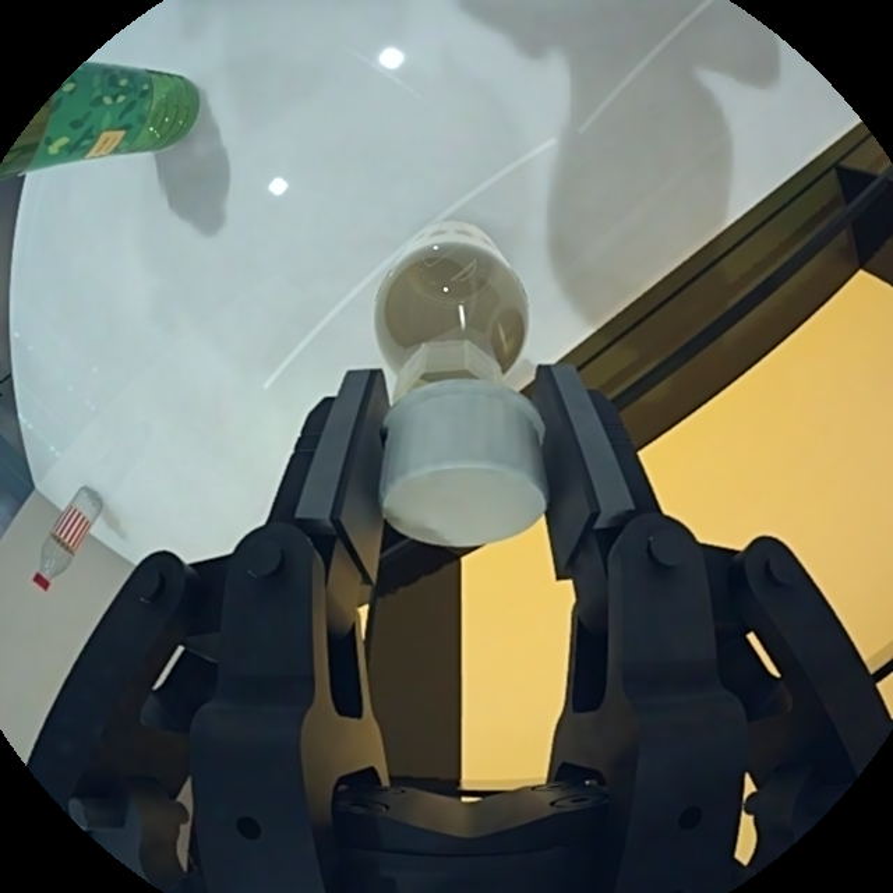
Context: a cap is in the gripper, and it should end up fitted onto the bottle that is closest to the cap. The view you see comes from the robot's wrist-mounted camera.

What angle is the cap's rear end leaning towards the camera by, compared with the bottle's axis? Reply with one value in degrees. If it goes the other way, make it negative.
-11.1

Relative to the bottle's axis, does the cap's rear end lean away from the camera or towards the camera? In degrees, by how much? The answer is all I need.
Away, 11.1°

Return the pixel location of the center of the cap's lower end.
[462, 442]

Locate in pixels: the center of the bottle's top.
[450, 414]

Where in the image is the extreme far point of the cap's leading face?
[461, 487]

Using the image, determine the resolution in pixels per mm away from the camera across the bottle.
3.7

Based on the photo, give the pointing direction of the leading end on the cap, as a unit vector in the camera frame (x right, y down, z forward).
[0.00, -0.78, 0.63]

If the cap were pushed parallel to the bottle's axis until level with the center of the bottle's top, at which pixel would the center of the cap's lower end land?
[461, 413]
